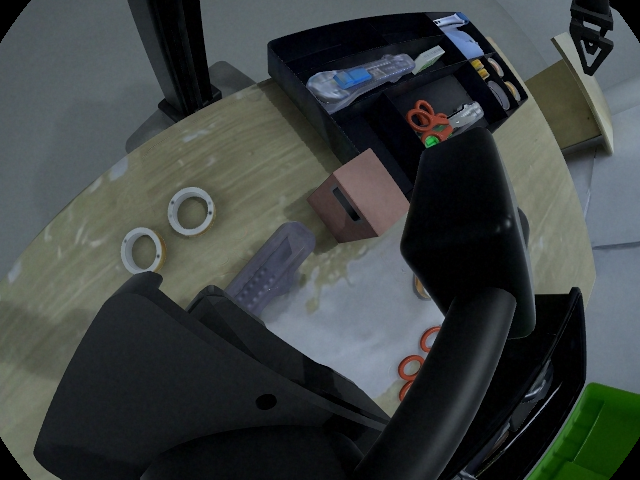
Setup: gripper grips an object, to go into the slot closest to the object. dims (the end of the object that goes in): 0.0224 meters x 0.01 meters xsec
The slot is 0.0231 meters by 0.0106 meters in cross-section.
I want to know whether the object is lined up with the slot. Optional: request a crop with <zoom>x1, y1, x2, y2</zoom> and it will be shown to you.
<zoom>190, 140, 390, 340</zoom>
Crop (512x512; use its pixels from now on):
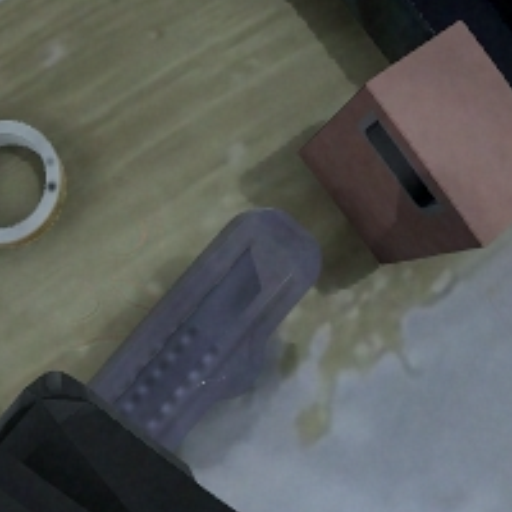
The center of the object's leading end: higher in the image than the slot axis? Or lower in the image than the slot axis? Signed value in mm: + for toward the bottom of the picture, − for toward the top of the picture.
-3.7
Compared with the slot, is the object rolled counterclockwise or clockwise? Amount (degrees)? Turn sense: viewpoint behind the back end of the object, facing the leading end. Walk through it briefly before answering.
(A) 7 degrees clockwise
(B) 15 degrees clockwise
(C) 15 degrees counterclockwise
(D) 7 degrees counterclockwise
Across its leading end, its midline runs from (274, 203) to (315, 247)
Matched to the slot, that would run from (271, 204) to (318, 247)
So it's rolled about 15° clockwise
=> B
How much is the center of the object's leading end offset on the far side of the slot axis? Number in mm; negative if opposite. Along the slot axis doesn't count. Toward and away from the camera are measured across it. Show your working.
Leading end at (295, 225), slot at (399, 166)
Gap along the axis ≈ 26.3 mm
Pushed straight in, it lands at (380, 160)
Its miss has a component of 12.1 px to the far side
Scale that way ≈ 1.7 px/mm
Offset = 12.1 / 1.7 = 7.1 mm
=> 7.1
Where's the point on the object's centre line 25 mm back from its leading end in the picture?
(223, 309)
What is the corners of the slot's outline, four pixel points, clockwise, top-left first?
(362, 131), (377, 119), (438, 203), (420, 209)
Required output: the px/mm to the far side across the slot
1.8
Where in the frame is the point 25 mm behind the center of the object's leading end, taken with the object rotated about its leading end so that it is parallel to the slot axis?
(208, 293)
